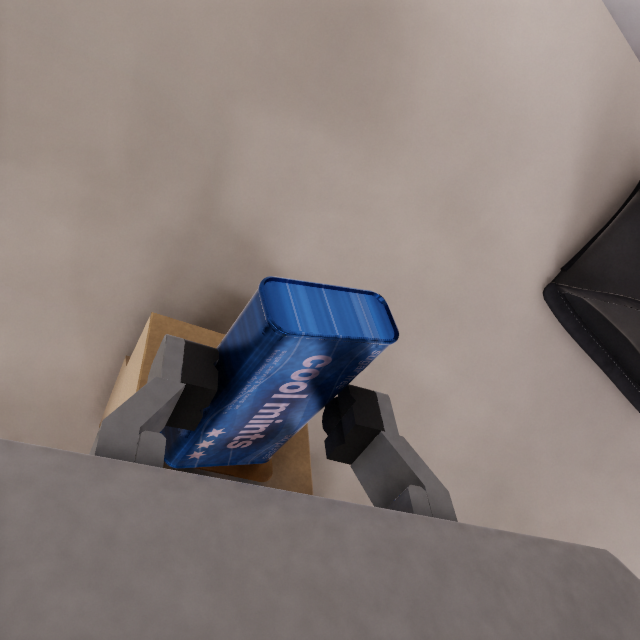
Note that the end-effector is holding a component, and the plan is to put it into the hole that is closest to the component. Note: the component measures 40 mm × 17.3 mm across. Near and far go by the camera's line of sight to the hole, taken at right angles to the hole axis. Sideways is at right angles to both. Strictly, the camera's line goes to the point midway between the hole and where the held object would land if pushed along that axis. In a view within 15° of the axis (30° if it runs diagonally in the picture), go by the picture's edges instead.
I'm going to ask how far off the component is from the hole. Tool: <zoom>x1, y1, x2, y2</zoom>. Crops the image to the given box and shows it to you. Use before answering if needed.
<zoom>40, 90, 420, 470</zoom>
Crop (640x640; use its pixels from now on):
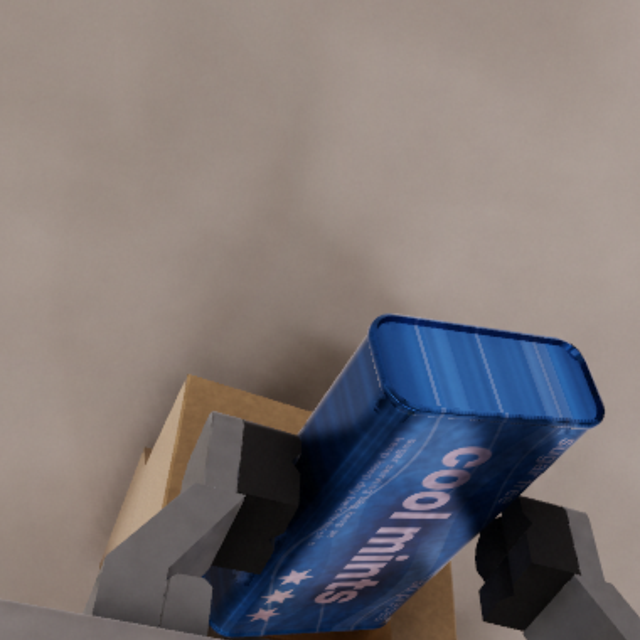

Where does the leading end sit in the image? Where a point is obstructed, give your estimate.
(298, 594)

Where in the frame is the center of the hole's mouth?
(300, 605)

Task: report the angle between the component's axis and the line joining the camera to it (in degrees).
33

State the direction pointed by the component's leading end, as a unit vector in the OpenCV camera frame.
[-0.50, 0.57, 0.65]

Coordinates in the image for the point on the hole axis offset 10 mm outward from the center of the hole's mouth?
(320, 579)

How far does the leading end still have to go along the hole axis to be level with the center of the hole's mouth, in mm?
2 mm

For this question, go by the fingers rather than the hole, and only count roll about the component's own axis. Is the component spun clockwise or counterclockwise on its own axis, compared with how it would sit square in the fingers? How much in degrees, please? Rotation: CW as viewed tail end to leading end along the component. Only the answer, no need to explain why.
15° counterclockwise

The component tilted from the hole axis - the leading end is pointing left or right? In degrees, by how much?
3° left

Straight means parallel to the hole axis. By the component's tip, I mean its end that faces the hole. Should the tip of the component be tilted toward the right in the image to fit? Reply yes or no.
yes

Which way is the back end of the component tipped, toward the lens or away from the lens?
Toward the lens

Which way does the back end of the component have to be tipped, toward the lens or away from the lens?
Away from the lens

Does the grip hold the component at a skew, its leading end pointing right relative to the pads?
No

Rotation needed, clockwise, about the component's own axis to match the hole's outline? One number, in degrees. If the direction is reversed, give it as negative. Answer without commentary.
16

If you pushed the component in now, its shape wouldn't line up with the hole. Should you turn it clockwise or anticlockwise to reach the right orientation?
Turn it clockwise.

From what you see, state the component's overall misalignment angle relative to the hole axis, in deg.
7
